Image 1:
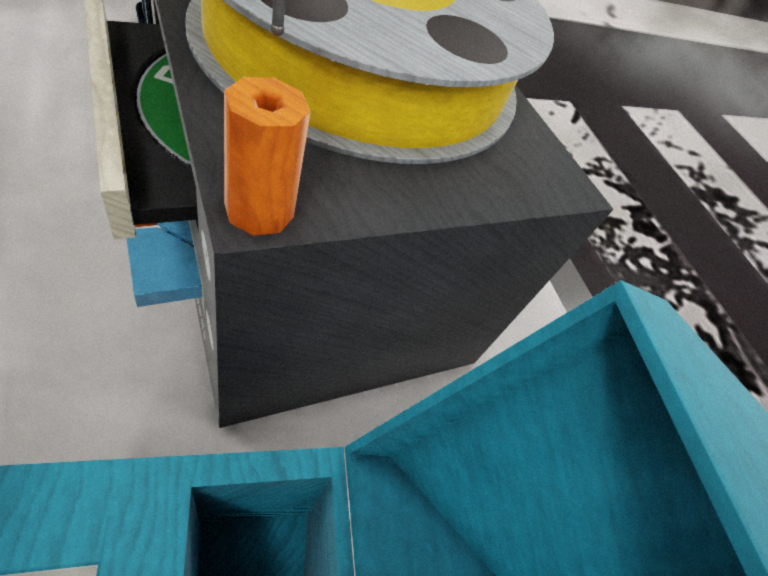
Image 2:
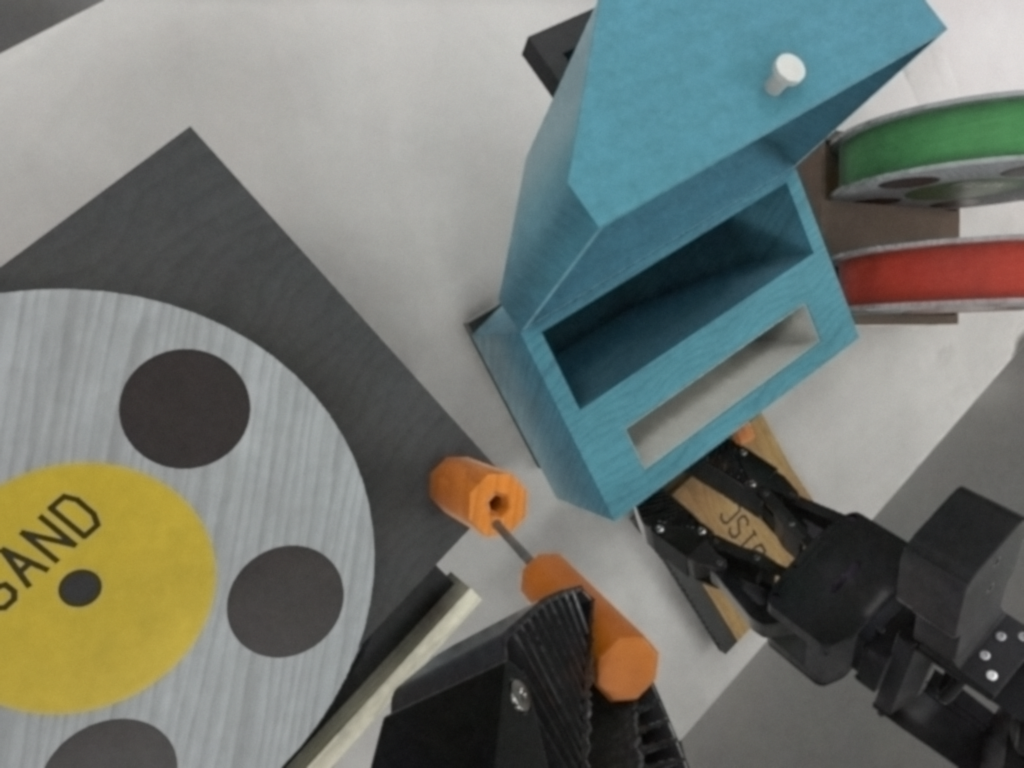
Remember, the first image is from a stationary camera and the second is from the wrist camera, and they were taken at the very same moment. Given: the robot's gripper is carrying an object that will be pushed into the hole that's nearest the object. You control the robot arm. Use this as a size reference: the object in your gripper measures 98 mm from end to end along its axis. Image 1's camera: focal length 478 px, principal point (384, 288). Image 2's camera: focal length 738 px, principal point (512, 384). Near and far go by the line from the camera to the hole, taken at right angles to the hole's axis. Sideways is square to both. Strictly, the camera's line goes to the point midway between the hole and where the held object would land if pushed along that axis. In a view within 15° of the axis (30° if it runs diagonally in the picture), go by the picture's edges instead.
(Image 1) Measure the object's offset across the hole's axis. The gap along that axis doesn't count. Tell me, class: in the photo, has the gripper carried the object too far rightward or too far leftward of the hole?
It has carried it too far rightward.
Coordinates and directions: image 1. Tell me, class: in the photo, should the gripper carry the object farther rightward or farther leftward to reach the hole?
It should carry it farther leftward.
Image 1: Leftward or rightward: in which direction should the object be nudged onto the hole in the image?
Leftward
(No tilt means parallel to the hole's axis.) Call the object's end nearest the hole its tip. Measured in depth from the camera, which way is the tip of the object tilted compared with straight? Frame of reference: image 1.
Toward the camera
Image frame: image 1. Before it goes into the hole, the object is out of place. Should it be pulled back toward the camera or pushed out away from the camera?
Pulled back
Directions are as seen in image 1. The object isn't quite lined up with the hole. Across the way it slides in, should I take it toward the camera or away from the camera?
toward
